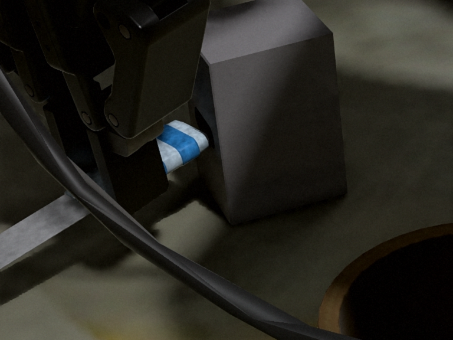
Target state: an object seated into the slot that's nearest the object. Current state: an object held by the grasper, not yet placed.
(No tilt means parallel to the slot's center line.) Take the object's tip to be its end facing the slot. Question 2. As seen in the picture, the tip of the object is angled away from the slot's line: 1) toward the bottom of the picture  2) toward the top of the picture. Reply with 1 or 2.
2
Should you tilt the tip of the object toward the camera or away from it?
toward
